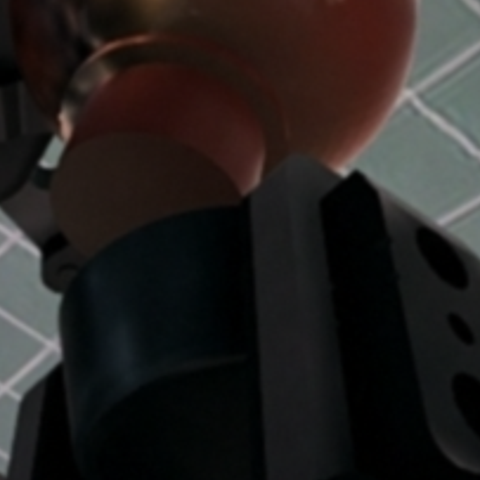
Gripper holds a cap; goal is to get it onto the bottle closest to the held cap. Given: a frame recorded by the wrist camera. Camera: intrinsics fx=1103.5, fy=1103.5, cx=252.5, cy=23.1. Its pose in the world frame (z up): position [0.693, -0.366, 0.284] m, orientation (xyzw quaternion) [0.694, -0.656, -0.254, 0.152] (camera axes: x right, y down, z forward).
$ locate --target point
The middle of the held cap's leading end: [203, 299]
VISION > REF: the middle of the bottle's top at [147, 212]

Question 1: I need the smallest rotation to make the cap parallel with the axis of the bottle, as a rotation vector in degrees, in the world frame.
[-21, 8, 0]
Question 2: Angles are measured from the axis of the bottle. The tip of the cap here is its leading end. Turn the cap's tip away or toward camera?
away
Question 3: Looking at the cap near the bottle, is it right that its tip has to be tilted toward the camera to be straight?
No
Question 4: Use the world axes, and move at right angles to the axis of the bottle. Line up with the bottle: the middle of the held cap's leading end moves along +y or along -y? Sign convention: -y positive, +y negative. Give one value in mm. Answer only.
-10.3
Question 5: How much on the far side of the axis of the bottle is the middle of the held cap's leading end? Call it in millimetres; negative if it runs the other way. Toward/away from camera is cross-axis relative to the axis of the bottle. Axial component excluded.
-7.2
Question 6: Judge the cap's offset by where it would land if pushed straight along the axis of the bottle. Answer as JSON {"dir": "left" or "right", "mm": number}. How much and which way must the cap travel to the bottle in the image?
{"dir": "left", "mm": 8.9}
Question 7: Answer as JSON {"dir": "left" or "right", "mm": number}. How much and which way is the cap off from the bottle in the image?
{"dir": "right", "mm": 8.9}
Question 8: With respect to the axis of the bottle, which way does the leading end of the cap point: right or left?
Left
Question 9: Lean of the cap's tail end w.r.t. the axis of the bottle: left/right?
Right
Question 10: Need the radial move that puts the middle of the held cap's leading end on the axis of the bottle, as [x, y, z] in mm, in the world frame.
[-4.9, 10.3, 0.0]
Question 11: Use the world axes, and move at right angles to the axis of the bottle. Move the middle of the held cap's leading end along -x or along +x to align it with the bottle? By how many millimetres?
4.9 mm -x
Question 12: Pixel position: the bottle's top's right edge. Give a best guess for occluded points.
[246, 241]
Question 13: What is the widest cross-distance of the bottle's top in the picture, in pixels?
203
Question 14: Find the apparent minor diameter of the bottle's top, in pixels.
145
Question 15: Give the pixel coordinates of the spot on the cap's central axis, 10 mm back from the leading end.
[221, 382]
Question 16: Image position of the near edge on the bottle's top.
[167, 137]
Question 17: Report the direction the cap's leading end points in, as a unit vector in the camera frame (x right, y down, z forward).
[-0.21, -0.64, 0.74]
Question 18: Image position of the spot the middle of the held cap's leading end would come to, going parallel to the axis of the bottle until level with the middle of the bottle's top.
[230, 191]
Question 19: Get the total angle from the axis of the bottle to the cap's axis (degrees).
23
